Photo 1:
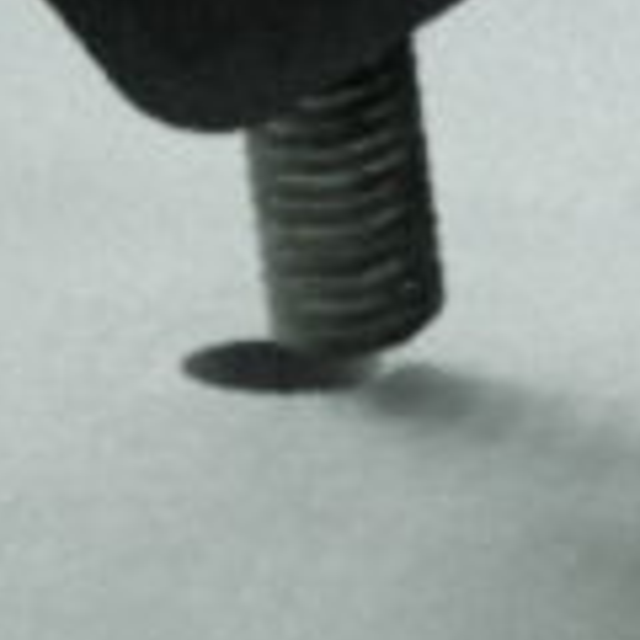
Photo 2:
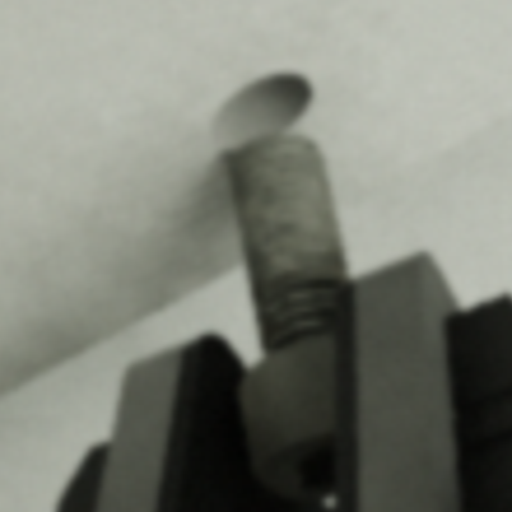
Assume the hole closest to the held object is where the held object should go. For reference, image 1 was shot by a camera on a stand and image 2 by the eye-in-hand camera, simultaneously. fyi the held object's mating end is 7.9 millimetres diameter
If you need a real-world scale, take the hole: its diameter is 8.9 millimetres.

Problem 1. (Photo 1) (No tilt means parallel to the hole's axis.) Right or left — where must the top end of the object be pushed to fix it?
It must be pushed to the right.
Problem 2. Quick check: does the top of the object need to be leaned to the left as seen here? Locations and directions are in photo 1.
No.
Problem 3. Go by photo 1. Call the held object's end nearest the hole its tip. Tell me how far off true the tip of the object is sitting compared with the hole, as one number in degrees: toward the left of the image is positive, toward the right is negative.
-6°
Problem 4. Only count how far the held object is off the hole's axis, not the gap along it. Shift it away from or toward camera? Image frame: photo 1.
Away
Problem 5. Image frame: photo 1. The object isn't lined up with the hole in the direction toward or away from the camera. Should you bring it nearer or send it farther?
Farther
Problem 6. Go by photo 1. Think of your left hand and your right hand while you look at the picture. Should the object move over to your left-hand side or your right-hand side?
It should move over to the left-hand side.
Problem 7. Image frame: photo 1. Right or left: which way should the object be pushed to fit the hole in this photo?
It should be pushed to the left.
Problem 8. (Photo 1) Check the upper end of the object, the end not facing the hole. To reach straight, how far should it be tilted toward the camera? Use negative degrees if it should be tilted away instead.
-15°
